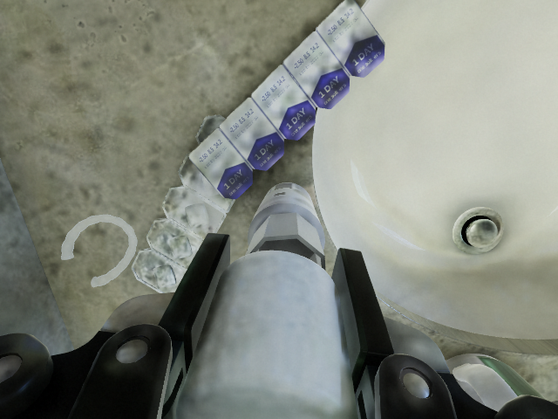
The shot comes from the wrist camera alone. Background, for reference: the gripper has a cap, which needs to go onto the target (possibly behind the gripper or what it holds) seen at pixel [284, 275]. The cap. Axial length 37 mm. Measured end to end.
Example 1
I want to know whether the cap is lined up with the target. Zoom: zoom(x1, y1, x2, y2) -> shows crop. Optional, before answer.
zoom(120, 109, 430, 419)
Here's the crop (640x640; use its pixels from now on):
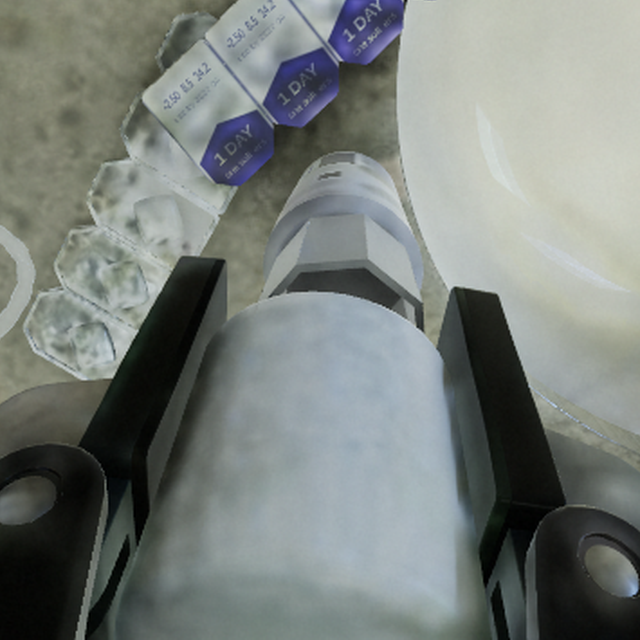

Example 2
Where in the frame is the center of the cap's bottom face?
(325, 384)

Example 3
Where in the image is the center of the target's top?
(339, 342)

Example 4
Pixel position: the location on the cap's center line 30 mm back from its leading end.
(300, 607)

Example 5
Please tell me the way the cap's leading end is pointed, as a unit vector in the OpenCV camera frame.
[0.08, -0.45, 0.89]

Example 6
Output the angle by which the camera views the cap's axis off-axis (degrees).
44 degrees

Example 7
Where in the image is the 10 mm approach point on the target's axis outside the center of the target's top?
(337, 372)

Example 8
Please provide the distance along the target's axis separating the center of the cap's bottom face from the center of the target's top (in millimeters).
13.4 mm

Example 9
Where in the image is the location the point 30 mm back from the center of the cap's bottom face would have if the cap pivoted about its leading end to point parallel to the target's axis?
(310, 548)

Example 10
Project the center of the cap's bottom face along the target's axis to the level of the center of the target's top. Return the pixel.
(329, 343)

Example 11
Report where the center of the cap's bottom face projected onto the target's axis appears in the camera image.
(337, 383)

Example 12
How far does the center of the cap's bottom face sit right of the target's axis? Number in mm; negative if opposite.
-1.6

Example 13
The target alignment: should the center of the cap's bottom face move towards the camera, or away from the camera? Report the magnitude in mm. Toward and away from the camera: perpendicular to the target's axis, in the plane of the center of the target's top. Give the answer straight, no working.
towards, 0.3 mm

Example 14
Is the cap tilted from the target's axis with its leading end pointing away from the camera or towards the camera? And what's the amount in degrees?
towards, 15 degrees

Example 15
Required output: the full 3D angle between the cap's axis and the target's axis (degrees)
15 degrees
